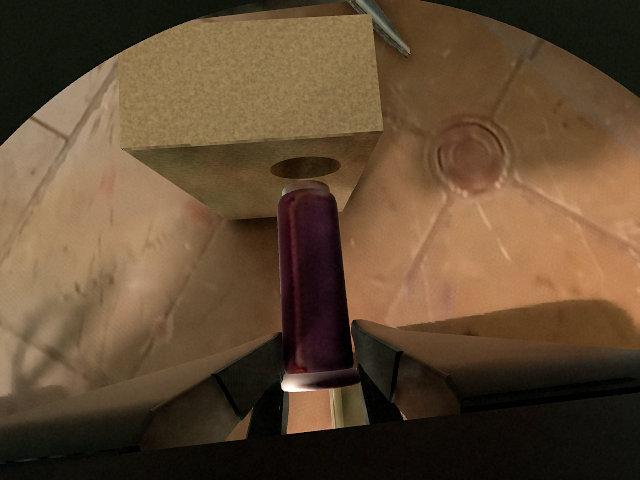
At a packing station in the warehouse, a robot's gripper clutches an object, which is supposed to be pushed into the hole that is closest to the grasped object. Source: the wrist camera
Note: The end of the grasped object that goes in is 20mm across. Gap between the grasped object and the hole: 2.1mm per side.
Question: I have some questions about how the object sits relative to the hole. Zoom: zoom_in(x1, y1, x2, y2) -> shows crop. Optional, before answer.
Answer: zoom_in(140, 50, 480, 390)
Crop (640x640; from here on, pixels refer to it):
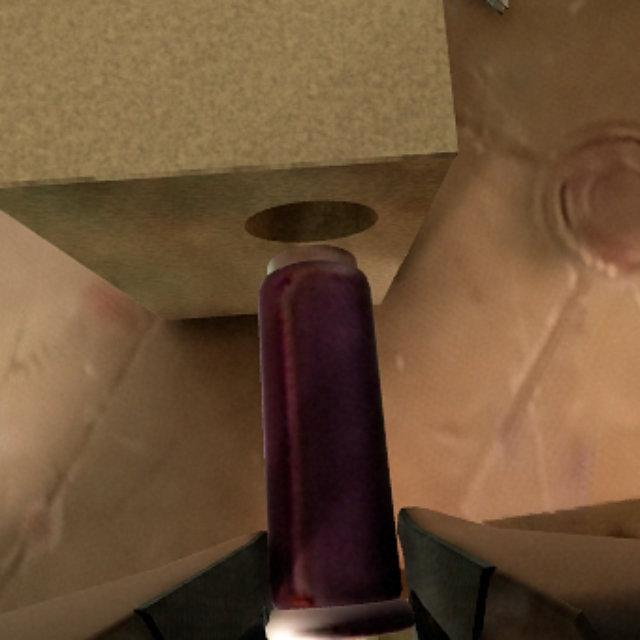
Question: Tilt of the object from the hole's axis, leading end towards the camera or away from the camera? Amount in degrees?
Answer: 12° away
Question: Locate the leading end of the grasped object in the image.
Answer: (312, 264)
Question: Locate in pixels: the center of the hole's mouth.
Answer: (311, 223)
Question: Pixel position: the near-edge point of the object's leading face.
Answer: (310, 243)
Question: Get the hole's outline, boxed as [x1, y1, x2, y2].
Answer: [244, 200, 378, 242]
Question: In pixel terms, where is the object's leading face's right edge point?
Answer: (357, 261)
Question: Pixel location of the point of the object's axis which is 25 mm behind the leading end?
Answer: (322, 398)
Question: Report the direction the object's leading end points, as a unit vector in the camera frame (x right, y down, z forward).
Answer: [-0.08, -0.95, 0.31]
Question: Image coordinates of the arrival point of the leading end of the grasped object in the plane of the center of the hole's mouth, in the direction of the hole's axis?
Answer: (309, 223)
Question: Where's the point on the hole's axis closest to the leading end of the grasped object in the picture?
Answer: (315, 264)
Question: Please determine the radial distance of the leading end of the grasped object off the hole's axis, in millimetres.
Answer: 0.6
